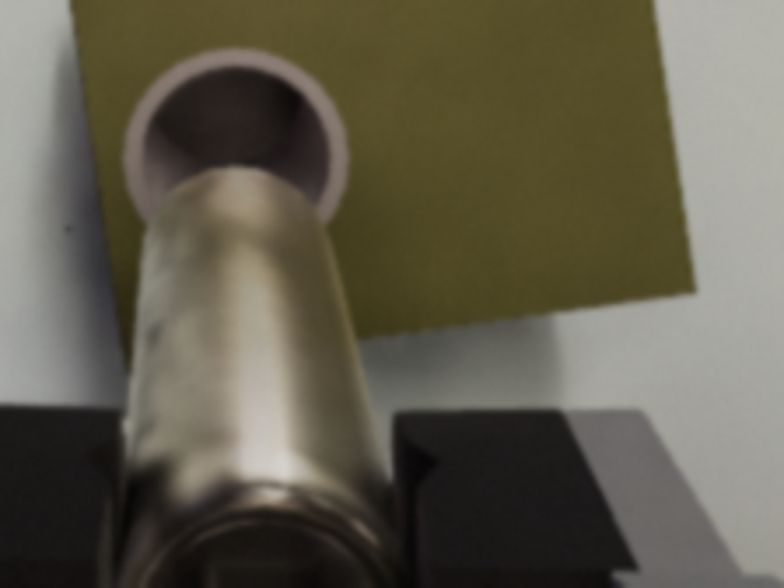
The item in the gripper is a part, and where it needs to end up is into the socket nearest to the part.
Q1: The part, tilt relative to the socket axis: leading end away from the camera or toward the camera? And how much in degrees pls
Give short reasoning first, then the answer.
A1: If it were straight, the part would be seen about 22° from end-on
It's seen about 23° from end-on
Its tail end leans 23 - 22 = 1° away from the camera, so its leading end points toward the camera
Final answer: Toward, 1 deg
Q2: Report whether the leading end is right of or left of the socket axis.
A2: Left
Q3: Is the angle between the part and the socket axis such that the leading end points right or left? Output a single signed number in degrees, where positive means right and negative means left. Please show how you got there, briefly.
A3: Leading end at (236, 254)
30 mm back along its center line: (249, 438)
If it were straight, that would be at (258, 427)
The difference has a component of 10.4 px left
At about 14.42 px/mm, that's 10.4 / 14.42 = 0.7 mm
Its tail end leans asin(0.7 / 30) = 1° that way, so its leading end points right
Final answer: 1
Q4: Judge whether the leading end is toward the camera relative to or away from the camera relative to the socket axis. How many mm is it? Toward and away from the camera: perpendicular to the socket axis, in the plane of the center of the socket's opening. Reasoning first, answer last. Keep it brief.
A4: Leading end at (236, 254), socket at (235, 158)
Gap along the axis ≈ 13.1 mm
Pushed straight in, it lands at (229, 202)
Its miss has a component of 42.7 px away from the camera
Scale that way ≈ 9.72 px/mm
Offset = 42.7 / 9.72 = 4.4 mm
Final answer: Away, 4.4 mm
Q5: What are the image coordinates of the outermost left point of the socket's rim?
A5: (142, 171)
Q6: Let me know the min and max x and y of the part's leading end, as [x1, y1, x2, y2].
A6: [142, 162, 330, 345]
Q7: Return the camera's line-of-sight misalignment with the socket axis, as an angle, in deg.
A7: 18 deg
